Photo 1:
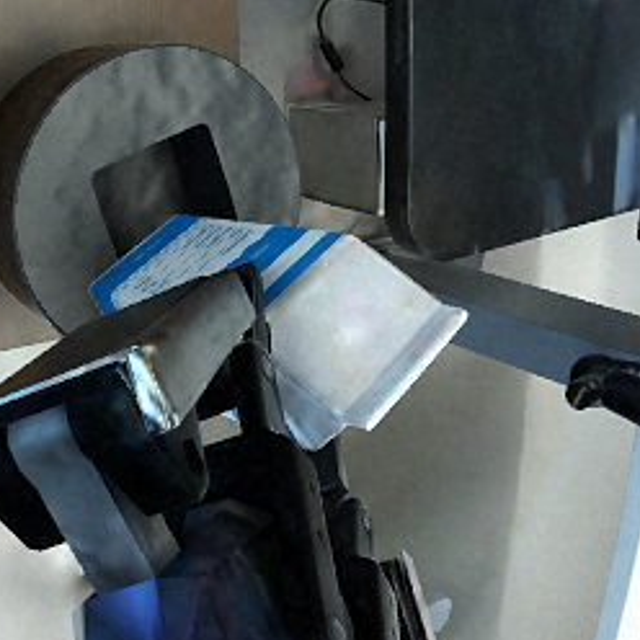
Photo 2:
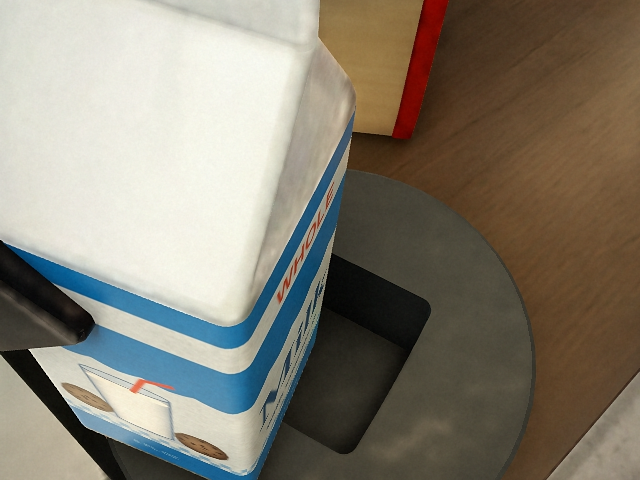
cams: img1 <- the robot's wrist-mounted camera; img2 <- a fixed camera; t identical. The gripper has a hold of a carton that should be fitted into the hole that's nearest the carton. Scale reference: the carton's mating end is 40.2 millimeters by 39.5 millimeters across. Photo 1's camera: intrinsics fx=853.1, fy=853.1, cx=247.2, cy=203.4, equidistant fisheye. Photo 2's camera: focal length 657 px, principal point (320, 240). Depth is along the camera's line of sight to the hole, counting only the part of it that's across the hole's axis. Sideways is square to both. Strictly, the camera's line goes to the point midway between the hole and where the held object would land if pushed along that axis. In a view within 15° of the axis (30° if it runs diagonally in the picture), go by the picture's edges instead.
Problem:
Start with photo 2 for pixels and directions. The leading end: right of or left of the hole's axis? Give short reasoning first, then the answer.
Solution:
Leading end at (204, 379), hole at (314, 333)
Gap along the axis ≈ 4.2 mm
Pushed straight in, it lands at (207, 386)
Its miss has a component of 116.5 px left
Scale that way ≈ 4.38 px/mm
Offset = 116.5 / 4.38 = 26.6 mm
Final answer: Left

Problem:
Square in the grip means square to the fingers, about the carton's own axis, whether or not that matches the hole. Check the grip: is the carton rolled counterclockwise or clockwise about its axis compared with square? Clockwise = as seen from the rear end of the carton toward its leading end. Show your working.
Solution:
Across its leading end, its midline runs from (125, 347) to (286, 412)
Square in the fingers, that would run from (123, 350) to (287, 410)
So it's rolled about 2° clockwise
Final answer: Clockwise

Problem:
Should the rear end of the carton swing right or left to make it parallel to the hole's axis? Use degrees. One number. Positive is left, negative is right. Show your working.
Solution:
Leading end at (204, 379)
50 mm back along its center line: (183, 257)
If it were straight, that would be at (147, 260)
The difference has a component of 35.8 px right
At about 6.5 px/mm, that's 35.8 / 6.5 = 5.5 mm
Its rear end leans asin(5.5 / 50) = 6° that way, so its leading end points left
Final answer: 6

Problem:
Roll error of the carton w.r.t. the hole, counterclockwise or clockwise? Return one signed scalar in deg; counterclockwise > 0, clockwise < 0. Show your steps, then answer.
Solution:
Across its leading end, its midline runs from (125, 347) to (286, 412)
Matched to the hole, that would run from (134, 335) to (278, 426)
So it's rolled about 10° counterclockwise
Final answer: 10

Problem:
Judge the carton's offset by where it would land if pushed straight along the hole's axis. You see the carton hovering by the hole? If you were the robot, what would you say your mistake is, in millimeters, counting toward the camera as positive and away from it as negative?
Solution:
+5.4 mm

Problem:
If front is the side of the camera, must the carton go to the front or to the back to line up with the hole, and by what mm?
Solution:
To the back, 5.4 mm.
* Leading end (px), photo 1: (162, 297)
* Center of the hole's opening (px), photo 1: (170, 209)
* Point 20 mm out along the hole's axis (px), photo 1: (203, 220)
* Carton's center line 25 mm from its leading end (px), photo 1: (207, 309)
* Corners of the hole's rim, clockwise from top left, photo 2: (285, 230), (438, 304), (349, 461), (185, 363)
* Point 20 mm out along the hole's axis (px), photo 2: (310, 292)
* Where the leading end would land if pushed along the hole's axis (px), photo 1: (155, 294)

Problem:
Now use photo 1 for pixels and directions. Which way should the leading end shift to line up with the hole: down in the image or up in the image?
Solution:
Up
